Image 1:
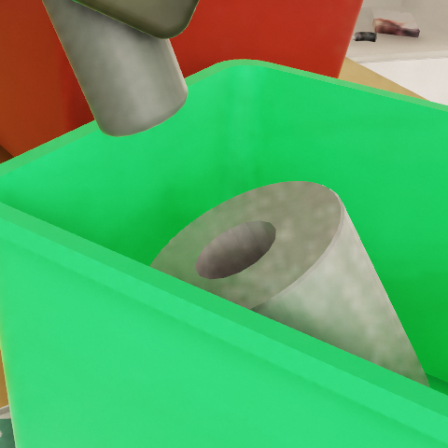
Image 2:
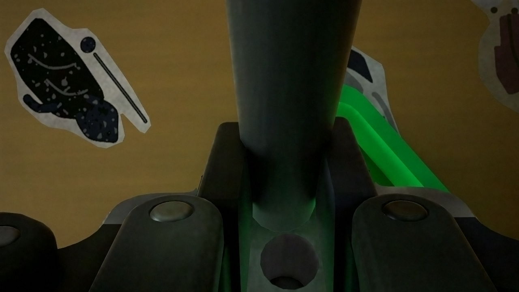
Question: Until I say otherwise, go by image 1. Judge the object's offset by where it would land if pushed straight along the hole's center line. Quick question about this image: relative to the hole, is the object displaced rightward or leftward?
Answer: It's displaced leftward.

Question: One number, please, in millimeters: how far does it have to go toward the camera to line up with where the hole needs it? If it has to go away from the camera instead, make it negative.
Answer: -4 mm

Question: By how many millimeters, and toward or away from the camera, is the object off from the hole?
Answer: 4 mm toward the camera.

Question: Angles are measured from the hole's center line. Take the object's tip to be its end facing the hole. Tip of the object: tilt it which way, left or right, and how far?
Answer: 8° to the right

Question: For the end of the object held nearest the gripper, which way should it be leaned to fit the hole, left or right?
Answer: left

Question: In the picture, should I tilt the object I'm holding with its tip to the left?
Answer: No
